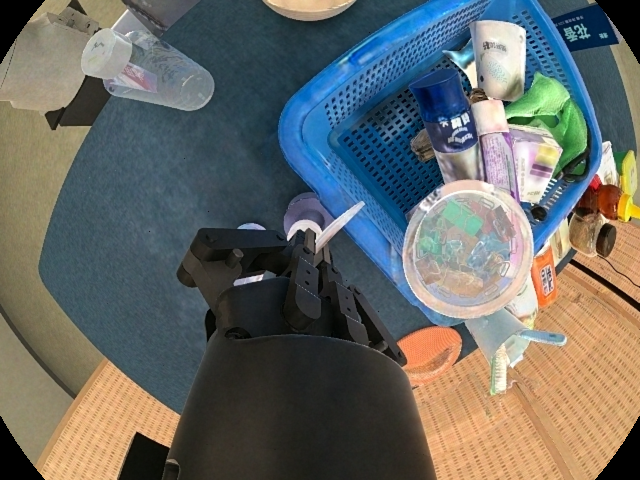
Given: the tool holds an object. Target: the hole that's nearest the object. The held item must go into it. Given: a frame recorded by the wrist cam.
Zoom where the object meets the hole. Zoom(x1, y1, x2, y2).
zoom(260, 180, 360, 280)
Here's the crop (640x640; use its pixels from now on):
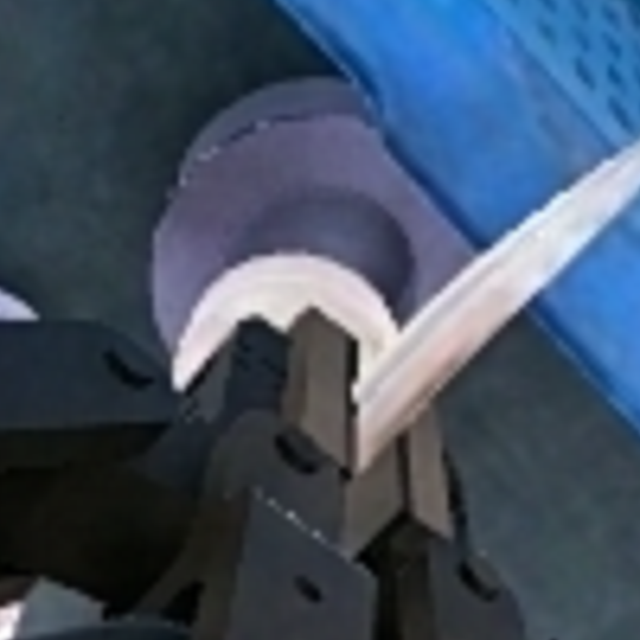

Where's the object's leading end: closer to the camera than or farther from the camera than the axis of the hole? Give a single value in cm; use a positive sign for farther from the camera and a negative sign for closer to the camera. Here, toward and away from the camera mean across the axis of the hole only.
0.11

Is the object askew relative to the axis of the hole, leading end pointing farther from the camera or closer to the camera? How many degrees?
Hard to tell from this view: somewhere between 17° closer and 11° farther. I'd look again from closer, or from another side.

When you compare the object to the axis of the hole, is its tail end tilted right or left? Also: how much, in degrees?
Unclear from this view: somewhere between 9° left and 19° right. I'd look again from closer, or from another side.
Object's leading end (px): [293, 351]
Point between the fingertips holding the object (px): [315, 431]
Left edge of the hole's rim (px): [217, 279]
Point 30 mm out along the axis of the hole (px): [318, 341]
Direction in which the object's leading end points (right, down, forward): [0.03, -0.41, 0.91]
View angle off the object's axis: 24°

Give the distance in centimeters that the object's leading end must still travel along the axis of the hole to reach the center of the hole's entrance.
Hard to tell at this size: about 2.40 to 5.10 cm. A closer look would help.
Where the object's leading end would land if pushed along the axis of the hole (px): [296, 287]
